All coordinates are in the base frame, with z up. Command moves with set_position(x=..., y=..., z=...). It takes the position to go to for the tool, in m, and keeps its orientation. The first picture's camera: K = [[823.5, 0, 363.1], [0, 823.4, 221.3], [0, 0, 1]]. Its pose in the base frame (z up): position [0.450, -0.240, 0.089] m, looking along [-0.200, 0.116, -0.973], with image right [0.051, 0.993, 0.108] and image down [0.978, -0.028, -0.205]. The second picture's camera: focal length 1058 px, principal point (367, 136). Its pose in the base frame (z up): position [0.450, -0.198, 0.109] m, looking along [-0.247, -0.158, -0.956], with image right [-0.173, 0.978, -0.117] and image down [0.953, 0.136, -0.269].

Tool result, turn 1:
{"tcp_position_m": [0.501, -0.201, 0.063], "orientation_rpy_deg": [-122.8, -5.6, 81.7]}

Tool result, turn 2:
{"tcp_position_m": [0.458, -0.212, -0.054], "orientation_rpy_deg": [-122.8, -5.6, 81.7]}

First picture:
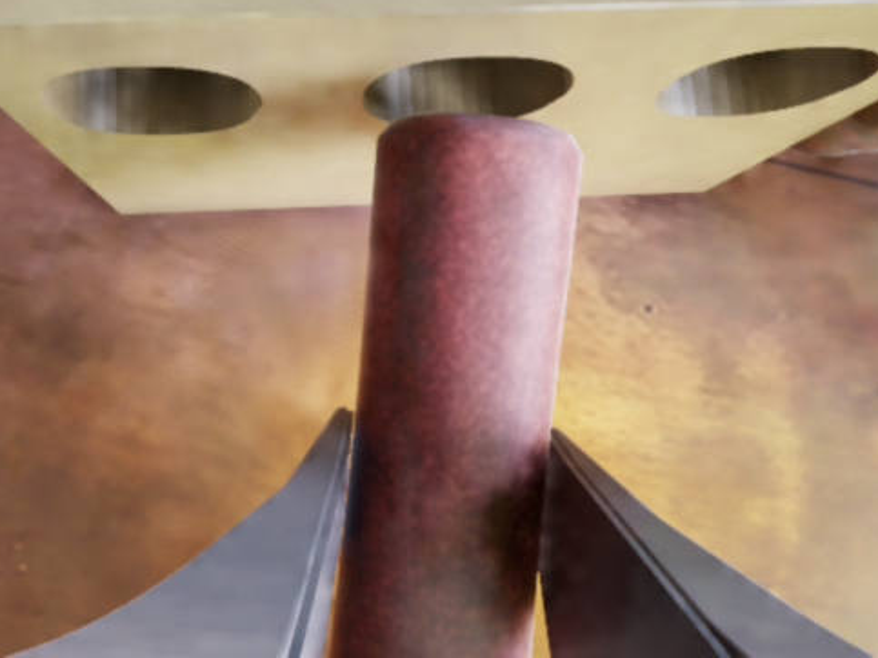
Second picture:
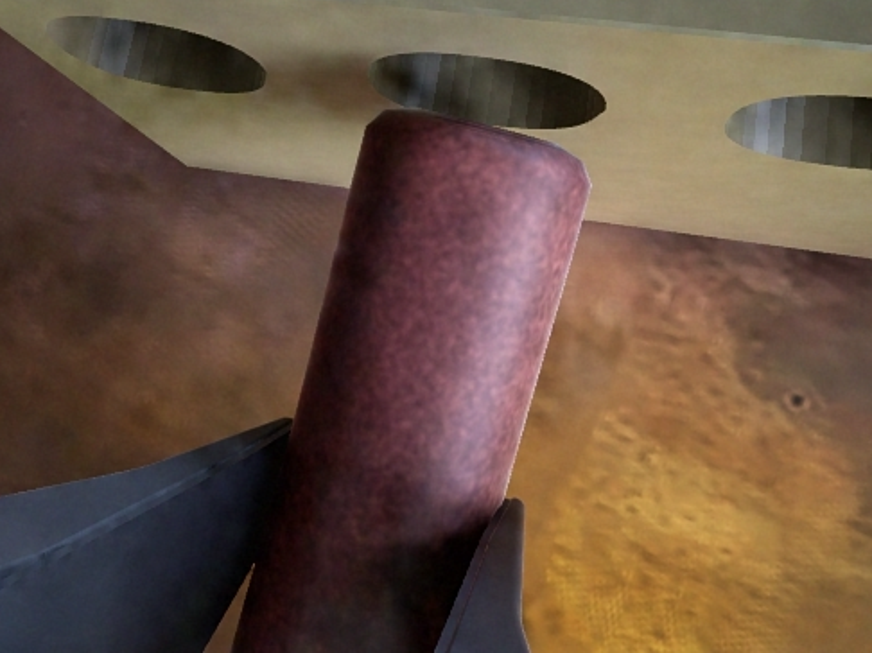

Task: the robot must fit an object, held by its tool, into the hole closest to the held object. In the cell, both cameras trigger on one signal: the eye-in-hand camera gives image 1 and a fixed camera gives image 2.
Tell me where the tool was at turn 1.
[0.501, -0.201, 0.063]
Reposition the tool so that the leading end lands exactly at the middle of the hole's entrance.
set_position(x=0.452, y=-0.213, z=-0.058)
